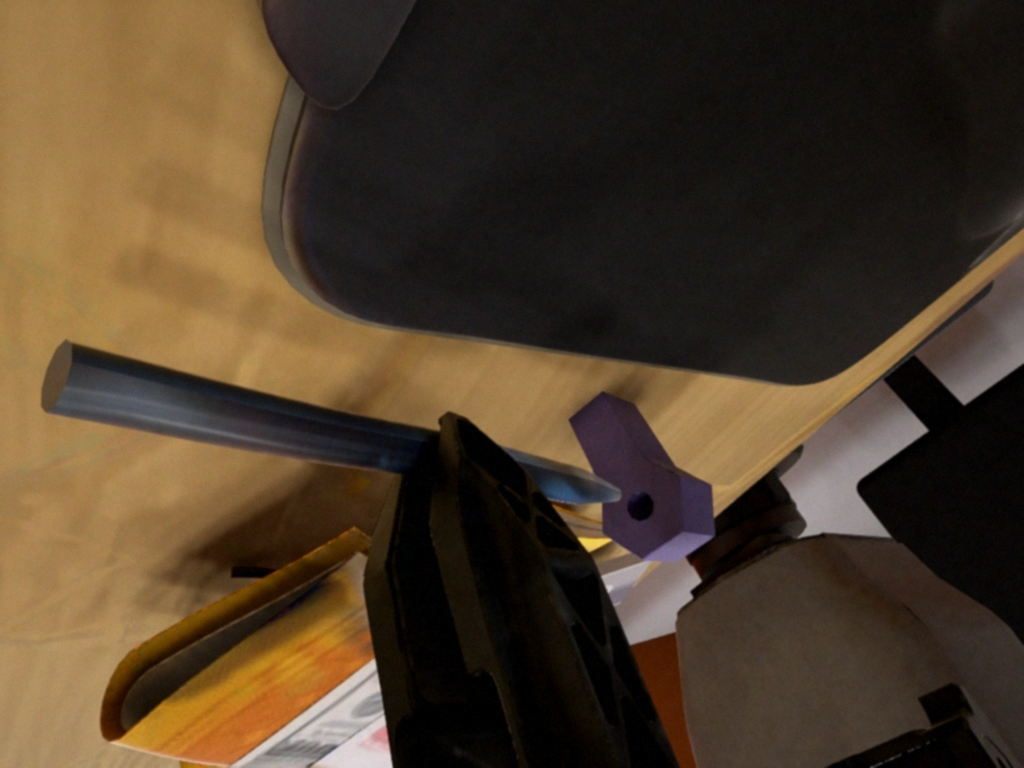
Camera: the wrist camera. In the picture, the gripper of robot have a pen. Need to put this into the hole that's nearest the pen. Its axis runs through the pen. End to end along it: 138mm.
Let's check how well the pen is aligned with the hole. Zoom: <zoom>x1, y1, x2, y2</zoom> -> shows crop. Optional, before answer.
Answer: <zoom>580, 380, 760, 560</zoom>
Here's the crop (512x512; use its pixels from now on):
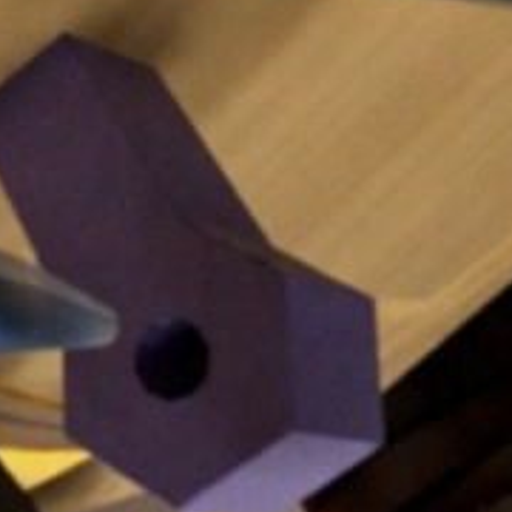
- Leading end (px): [101, 325]
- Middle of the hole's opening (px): [171, 359]
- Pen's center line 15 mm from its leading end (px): [15, 308]
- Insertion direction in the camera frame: [0.63, 0.22, 0.74]
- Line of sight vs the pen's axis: 32 degrees
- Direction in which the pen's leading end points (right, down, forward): [0.65, 0.23, 0.73]
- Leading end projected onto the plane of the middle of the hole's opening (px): [212, 347]

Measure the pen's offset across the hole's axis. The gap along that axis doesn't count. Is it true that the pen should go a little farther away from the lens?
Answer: Yes

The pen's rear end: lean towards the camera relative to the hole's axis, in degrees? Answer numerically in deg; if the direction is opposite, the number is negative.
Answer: -1
